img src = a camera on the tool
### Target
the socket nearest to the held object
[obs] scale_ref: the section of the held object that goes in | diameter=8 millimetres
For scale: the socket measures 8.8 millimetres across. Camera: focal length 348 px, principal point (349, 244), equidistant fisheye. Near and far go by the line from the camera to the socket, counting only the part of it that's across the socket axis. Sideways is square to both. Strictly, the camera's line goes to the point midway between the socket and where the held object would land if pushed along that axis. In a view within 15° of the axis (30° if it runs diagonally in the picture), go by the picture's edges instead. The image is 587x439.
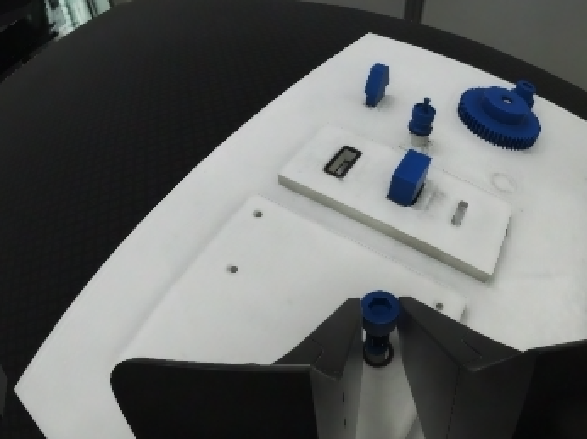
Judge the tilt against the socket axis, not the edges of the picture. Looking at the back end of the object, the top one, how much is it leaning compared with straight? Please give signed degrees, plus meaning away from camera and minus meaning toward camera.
+7°

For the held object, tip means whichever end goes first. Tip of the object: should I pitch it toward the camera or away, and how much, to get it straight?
Away, 7°

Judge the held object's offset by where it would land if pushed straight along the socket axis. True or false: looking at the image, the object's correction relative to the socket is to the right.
True

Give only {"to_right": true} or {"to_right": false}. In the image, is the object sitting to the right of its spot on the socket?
{"to_right": false}

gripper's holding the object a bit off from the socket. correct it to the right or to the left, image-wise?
to the right

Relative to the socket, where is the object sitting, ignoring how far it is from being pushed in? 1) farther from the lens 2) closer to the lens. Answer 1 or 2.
1

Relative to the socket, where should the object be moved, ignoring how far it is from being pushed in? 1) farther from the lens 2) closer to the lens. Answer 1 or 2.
2

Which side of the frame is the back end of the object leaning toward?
Left

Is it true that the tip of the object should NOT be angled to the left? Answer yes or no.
no
